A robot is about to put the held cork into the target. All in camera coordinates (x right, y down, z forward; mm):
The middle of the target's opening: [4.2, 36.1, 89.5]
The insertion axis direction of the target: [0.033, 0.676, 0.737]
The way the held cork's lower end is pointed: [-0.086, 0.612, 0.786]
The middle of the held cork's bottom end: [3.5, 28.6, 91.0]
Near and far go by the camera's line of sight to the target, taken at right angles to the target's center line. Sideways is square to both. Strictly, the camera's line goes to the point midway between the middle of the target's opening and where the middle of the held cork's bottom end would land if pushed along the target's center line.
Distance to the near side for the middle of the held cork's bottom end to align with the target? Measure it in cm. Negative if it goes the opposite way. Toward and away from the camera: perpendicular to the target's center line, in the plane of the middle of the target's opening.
0.65

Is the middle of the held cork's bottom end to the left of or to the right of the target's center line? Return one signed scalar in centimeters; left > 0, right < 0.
0.07

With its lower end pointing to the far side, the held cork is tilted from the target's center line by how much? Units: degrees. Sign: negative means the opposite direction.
4

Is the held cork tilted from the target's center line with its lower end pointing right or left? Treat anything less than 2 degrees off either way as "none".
left
